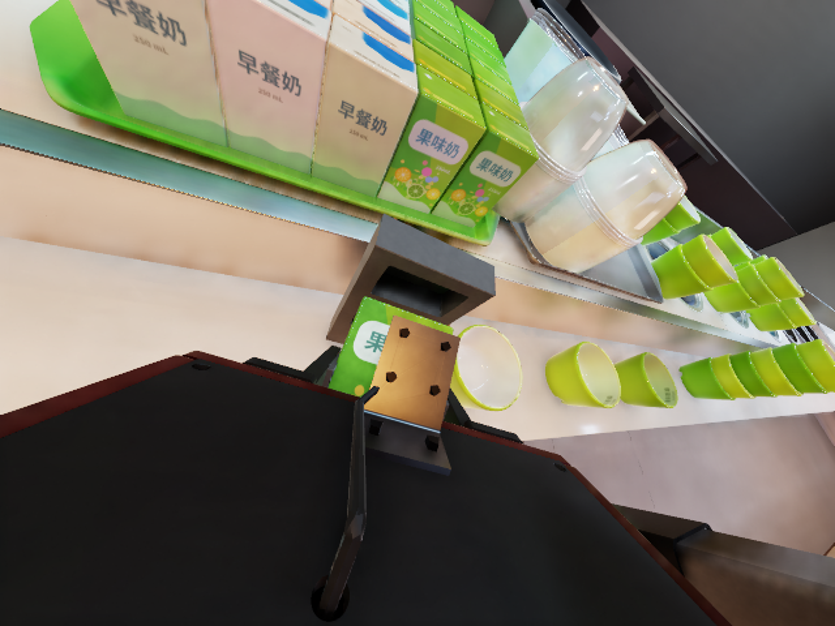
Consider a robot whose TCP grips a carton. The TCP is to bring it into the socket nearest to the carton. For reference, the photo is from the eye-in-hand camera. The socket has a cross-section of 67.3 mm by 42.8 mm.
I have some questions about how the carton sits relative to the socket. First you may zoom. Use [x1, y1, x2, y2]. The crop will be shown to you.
[310, 220, 550, 460]
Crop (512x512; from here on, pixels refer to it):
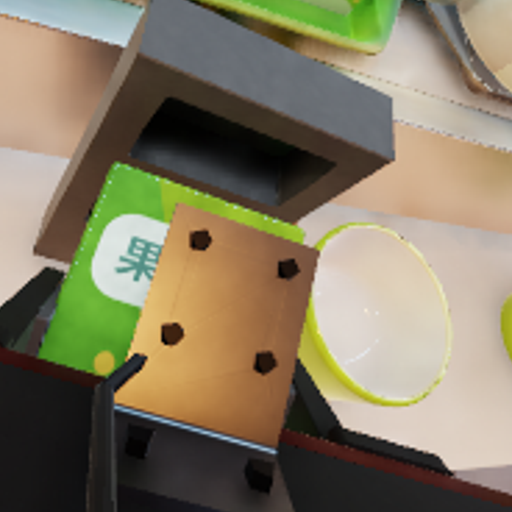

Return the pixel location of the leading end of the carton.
(197, 219)

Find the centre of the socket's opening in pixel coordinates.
(230, 159)

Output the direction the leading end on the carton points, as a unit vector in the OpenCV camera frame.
[0.23, -0.84, 0.49]

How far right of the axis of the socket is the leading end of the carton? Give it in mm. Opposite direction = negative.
-8.3

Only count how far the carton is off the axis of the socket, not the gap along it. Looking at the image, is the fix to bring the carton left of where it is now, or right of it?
The fix is to bring it right.

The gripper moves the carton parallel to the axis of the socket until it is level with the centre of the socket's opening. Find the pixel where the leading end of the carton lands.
(207, 158)

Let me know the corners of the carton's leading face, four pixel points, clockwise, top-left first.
(114, 158), (307, 228), (263, 268), (102, 212)

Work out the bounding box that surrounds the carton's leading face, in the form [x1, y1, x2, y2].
[102, 158, 307, 268]

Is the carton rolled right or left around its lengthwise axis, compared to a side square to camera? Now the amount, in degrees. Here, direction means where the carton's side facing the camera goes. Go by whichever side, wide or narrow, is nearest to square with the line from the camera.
Right, 6.8°

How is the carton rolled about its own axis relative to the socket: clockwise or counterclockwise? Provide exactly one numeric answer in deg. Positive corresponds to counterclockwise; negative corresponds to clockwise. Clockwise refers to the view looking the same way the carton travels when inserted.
10.0

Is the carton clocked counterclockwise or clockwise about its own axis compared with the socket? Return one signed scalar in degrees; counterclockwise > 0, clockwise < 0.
10.0

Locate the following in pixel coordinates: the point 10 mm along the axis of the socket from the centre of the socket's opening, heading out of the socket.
(227, 183)
